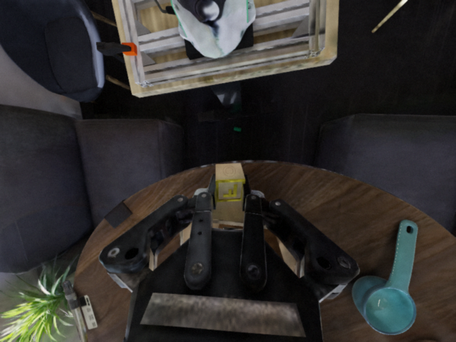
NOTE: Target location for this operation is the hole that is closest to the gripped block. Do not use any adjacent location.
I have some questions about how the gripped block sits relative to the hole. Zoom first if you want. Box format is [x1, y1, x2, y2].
[160, 140, 280, 260]
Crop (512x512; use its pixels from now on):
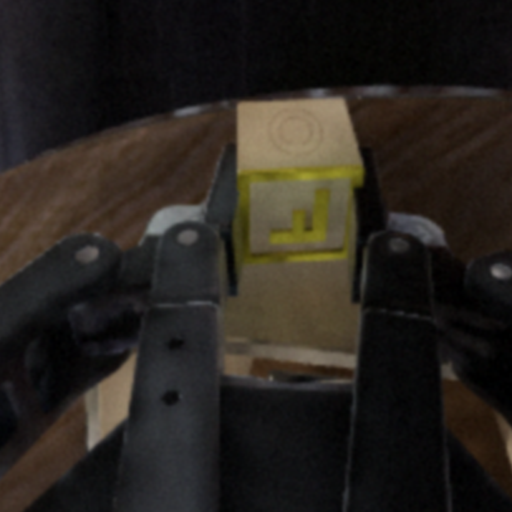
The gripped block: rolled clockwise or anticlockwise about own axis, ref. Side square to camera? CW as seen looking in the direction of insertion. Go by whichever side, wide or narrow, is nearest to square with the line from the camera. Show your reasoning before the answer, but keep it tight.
Across its leading end, its midline runs from (238, 222) to (344, 216)
Square to the camera, that would run from (238, 219) to (345, 220)
So it's rolled about 5° anticlockwise
So: anticlockwise
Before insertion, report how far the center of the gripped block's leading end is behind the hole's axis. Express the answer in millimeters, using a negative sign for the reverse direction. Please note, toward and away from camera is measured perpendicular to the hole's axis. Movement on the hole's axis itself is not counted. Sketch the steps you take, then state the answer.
Leading end at (292, 219), hole at (318, 413)
Gap along the axis ≈ 55.8 mm
Pushed straight in, it lands at (285, 401)
Its miss has a component of 10.1 px away from the viewer
Scale that way ≈ 2.3 px/mm
Offset = 10.1 / 2.3 = 4.4 mm
So: 4.4
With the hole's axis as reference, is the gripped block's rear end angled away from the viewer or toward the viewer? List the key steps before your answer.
If it were straight, the gripped block would be seen about 70° from end-on
It's seen about 47° from end-on
Its rear end leans 70 - 47 = 23° toward the viewer, so its leading end points away from the viewer
So: toward
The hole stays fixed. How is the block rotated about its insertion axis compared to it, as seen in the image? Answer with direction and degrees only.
counterclockwise 12 degrees
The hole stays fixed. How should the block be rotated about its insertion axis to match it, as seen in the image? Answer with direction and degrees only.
clockwise 12 degrees
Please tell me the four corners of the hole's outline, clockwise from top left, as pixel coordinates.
(272, 371), (375, 383), (376, 466), (251, 450)
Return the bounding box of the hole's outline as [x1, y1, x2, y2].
[251, 371, 376, 466]
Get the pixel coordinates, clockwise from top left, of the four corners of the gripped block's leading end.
(238, 185), (336, 180), (354, 259), (239, 265)
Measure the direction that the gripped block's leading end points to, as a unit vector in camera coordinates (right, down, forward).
[0.00, 0.82, 0.57]
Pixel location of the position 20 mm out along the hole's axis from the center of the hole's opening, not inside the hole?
(321, 349)
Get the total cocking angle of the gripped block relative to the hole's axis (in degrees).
23°
